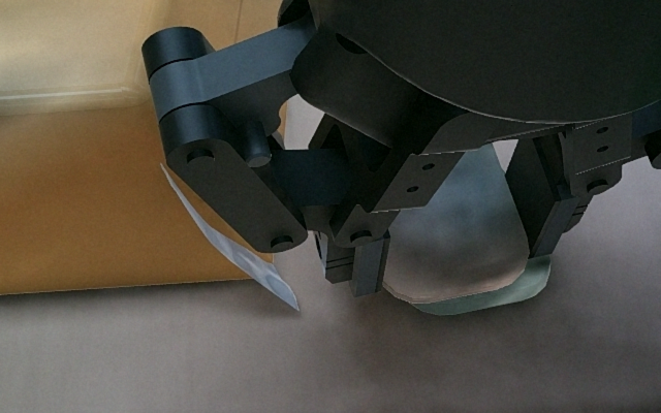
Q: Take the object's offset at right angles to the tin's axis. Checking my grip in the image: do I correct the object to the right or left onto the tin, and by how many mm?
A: Right, 6.1 mm
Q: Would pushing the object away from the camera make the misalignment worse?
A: No
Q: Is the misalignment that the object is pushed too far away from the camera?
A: No
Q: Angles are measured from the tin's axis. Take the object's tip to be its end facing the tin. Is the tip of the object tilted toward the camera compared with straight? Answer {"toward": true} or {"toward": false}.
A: {"toward": false}
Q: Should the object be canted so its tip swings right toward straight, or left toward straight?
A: Right
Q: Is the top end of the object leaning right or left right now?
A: Right
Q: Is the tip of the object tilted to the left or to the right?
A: The tip is tilted to the left.
